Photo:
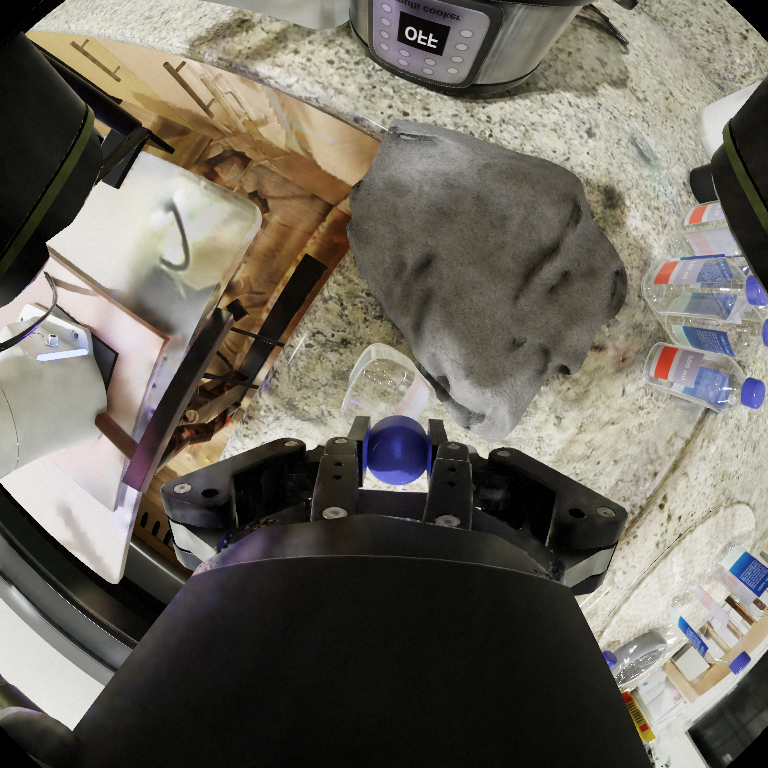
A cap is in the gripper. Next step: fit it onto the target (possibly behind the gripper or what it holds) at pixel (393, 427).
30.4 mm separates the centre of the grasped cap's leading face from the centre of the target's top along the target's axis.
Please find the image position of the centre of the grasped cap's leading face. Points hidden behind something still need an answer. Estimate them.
(397, 443)

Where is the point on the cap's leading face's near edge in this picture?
(392, 415)

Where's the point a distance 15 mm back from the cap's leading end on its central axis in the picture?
(397, 455)

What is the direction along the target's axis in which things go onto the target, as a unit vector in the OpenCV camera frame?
[-0.04, -0.21, 0.98]

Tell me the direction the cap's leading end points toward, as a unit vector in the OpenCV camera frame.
[0.05, -0.20, 0.98]

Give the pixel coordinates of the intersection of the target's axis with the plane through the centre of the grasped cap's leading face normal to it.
(396, 447)

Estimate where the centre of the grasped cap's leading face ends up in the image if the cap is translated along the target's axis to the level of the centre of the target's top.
(393, 425)

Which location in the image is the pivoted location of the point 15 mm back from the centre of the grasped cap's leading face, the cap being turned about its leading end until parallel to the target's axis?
(399, 455)

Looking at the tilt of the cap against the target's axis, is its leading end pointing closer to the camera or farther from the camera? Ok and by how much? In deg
1° farther

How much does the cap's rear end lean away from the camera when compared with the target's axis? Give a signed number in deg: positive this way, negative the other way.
-1

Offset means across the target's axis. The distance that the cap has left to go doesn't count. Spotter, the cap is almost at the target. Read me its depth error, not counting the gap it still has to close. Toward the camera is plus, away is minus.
+1.6 mm

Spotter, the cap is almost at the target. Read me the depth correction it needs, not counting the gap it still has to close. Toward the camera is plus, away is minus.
-1.6 mm

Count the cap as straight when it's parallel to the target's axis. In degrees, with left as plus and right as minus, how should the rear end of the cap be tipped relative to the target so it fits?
-5°

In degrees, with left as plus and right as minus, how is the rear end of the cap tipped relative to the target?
+5°

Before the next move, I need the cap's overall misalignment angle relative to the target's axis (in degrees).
5
